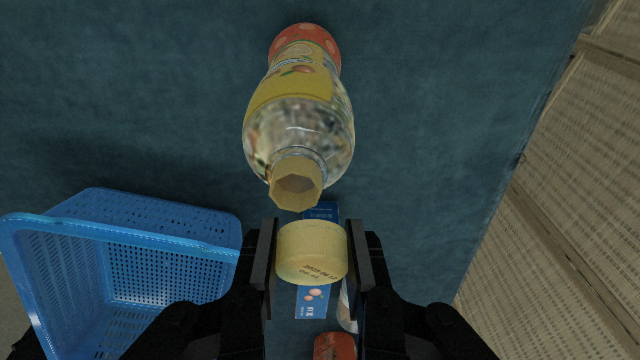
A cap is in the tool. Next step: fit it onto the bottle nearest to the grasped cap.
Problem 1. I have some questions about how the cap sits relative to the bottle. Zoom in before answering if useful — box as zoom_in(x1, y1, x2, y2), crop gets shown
zoom_in(230, 130, 390, 290)
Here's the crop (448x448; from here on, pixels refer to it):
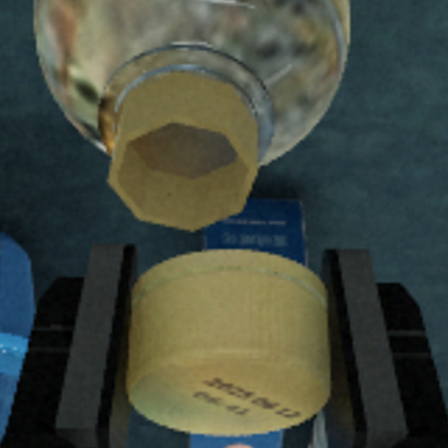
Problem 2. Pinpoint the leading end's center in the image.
(229, 299)
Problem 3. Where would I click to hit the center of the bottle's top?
(182, 175)
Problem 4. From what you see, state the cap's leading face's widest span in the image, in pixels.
195 px
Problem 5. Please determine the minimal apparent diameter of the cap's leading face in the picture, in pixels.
93 px
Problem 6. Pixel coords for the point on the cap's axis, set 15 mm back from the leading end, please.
(229, 390)
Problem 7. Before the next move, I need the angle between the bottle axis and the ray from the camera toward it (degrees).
40°
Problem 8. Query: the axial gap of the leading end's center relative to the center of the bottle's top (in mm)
19 mm
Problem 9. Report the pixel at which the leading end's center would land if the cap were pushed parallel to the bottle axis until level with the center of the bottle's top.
(230, 217)
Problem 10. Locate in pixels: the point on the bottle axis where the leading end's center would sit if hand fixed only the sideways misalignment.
(176, 256)
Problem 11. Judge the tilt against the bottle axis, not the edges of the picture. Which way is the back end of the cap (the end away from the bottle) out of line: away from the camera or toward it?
Away from the camera
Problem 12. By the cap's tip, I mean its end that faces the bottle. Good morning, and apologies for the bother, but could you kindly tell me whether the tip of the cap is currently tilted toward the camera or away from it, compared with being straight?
Toward
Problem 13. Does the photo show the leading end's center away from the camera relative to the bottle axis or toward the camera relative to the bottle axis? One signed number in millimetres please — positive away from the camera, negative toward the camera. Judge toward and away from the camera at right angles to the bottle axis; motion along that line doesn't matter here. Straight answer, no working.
9
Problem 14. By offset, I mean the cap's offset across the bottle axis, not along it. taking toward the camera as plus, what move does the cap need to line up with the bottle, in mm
+9 mm
